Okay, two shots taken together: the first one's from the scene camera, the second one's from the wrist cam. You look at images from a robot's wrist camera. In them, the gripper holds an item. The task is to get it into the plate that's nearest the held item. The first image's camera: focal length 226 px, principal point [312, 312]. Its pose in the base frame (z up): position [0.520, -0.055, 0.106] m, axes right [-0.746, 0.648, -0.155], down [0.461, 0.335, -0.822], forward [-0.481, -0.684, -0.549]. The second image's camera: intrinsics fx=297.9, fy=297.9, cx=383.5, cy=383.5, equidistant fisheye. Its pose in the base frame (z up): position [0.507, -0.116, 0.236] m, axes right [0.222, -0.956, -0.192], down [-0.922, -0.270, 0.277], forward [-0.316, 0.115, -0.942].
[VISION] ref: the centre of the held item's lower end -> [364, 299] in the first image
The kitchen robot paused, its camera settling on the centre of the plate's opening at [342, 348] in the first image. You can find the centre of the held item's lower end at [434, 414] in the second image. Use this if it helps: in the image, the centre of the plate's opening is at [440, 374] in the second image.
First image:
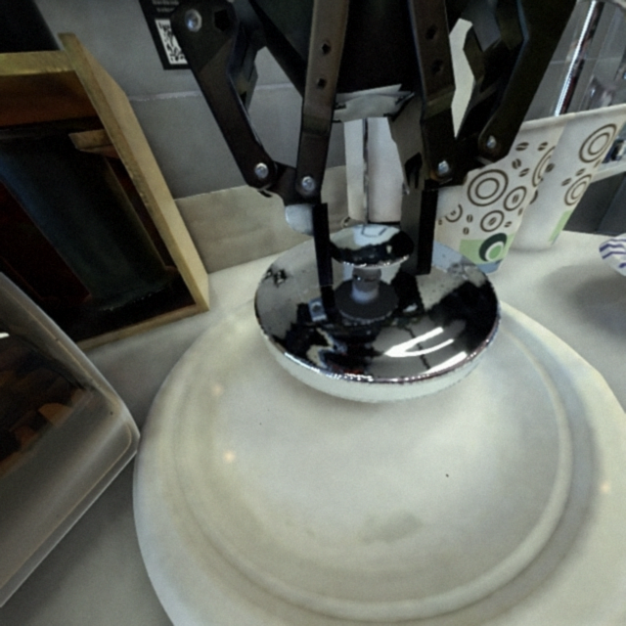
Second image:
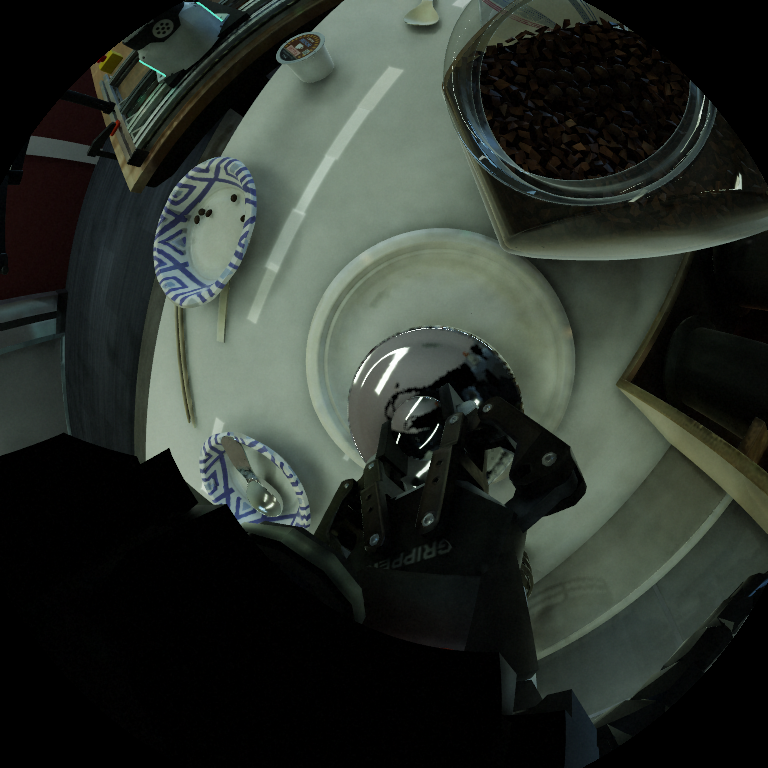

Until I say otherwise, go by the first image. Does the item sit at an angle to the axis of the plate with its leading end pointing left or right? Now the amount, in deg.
4° left

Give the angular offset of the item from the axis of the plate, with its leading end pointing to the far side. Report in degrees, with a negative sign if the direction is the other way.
10

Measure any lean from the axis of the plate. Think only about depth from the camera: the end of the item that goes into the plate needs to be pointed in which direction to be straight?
Toward the camera

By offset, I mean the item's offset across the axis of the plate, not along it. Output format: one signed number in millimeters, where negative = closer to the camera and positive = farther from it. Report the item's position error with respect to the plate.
20.8

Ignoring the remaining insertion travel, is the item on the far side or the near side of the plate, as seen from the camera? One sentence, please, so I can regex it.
It is on the far side.
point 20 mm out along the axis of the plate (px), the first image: [339, 321]
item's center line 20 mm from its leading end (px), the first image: [366, 272]
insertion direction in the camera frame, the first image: [0.15, 0.82, 0.55]
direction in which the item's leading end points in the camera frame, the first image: [0.09, 0.71, 0.70]
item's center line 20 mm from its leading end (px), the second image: [428, 421]
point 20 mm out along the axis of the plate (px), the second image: [440, 381]
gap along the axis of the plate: 20.3 mm
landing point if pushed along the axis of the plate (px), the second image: [435, 405]
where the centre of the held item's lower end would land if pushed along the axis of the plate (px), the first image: [365, 325]
